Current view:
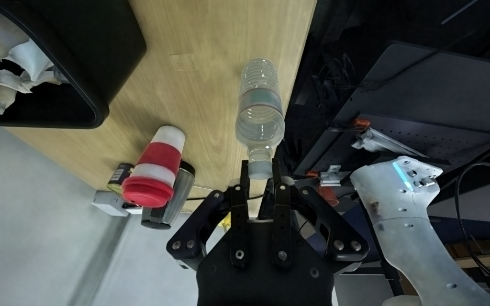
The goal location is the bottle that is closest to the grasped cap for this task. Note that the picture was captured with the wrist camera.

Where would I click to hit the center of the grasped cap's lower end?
[260, 165]

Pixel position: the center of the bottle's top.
[259, 155]

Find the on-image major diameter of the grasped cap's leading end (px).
27 px

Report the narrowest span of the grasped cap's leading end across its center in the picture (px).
9 px

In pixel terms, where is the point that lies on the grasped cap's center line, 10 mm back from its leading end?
[260, 174]

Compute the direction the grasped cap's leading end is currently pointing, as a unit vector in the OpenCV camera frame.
[0.00, -0.91, 0.42]

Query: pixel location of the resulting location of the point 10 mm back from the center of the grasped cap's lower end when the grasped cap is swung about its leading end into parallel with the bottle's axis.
[260, 173]

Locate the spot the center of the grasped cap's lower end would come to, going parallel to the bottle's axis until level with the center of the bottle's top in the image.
[260, 154]

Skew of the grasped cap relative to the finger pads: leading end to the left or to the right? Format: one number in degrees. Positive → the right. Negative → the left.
0

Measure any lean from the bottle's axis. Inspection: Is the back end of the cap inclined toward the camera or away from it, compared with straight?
The back end is inclined 13° away from the camera.

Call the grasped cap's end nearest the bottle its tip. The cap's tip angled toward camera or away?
toward
